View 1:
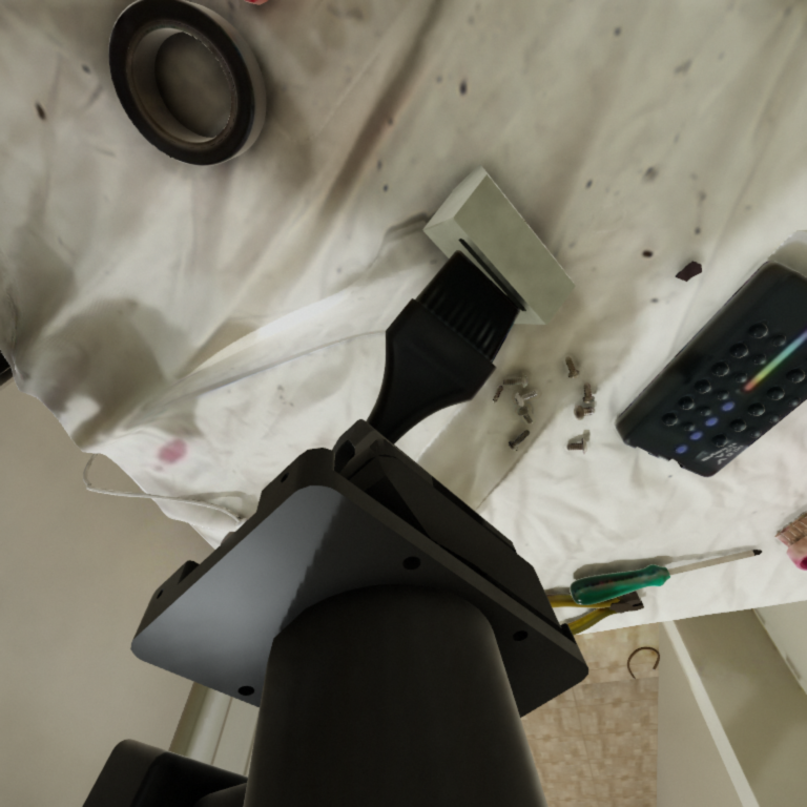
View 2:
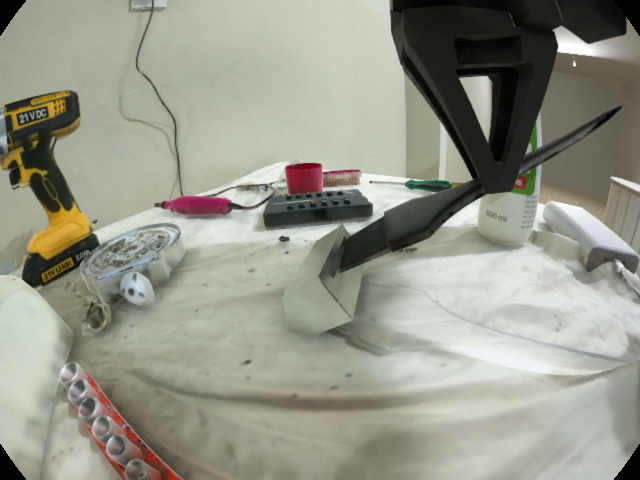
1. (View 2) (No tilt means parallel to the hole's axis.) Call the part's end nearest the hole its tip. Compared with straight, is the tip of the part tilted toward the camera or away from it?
The tip is tilted 5° toward the camera.
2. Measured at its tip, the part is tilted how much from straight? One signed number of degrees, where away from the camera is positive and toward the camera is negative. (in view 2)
-5°
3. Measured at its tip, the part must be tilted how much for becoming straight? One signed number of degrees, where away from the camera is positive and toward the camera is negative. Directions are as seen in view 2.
+5°
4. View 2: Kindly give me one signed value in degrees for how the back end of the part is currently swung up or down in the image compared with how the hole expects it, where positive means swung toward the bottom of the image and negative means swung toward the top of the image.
+4°
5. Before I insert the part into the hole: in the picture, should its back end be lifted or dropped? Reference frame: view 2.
Lifted
